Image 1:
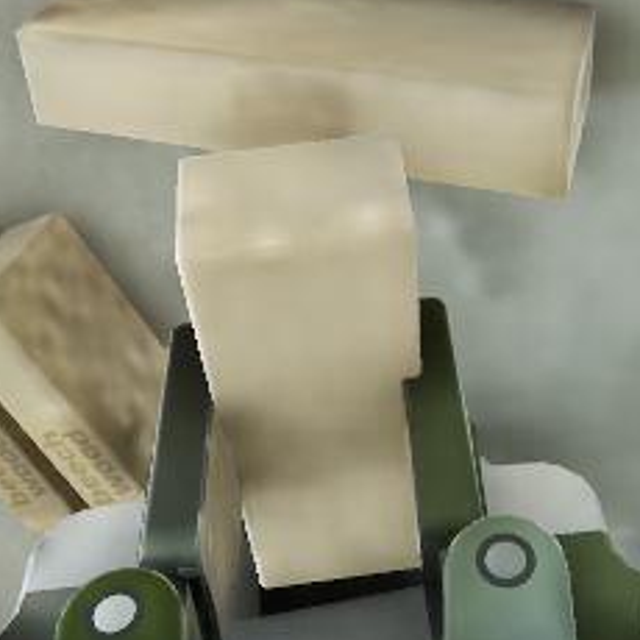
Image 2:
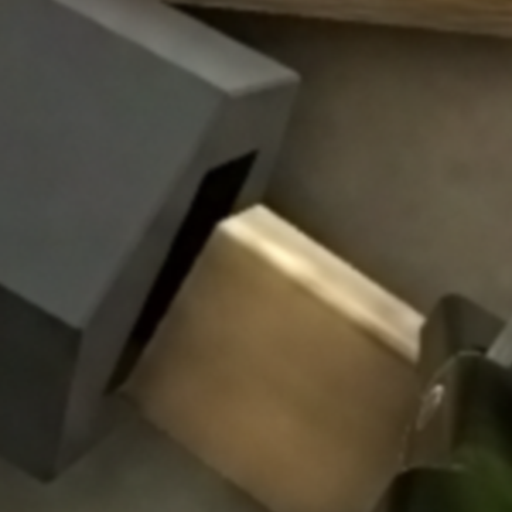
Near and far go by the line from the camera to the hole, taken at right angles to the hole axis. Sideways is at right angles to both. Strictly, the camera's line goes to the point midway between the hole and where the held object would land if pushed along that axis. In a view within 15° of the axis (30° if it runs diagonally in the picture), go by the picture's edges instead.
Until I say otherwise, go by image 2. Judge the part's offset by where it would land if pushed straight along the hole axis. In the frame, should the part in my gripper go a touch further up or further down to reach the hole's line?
up
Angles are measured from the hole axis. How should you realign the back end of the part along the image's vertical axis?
Tilt it up
